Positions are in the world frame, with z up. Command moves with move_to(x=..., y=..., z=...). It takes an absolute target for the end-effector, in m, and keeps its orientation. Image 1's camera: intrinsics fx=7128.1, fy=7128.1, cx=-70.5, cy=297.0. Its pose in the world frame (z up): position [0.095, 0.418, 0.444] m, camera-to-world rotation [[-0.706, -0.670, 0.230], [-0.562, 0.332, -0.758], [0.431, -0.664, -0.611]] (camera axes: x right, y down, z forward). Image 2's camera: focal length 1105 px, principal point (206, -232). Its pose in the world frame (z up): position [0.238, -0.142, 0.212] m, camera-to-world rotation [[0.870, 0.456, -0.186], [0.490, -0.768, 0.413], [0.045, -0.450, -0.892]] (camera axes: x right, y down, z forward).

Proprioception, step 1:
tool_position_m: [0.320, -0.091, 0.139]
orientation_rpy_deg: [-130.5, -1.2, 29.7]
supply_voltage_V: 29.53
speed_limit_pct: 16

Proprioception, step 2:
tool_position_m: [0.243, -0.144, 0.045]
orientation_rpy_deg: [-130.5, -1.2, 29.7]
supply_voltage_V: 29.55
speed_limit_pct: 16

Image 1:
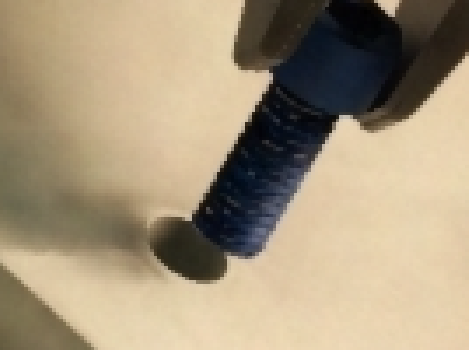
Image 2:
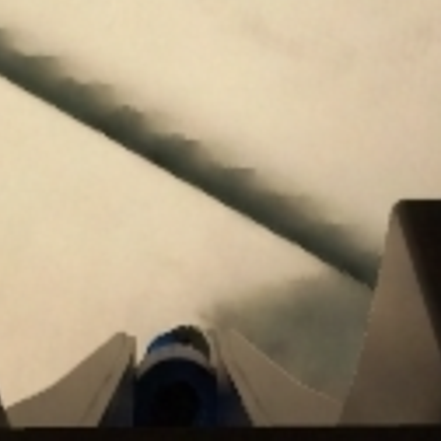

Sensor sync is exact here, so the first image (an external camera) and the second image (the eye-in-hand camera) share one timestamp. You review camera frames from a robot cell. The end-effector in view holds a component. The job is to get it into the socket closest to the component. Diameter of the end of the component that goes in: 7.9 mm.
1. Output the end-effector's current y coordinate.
-0.144 m
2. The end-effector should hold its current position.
move_to(x=0.243, y=-0.144, z=0.045)
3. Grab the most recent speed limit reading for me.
16%
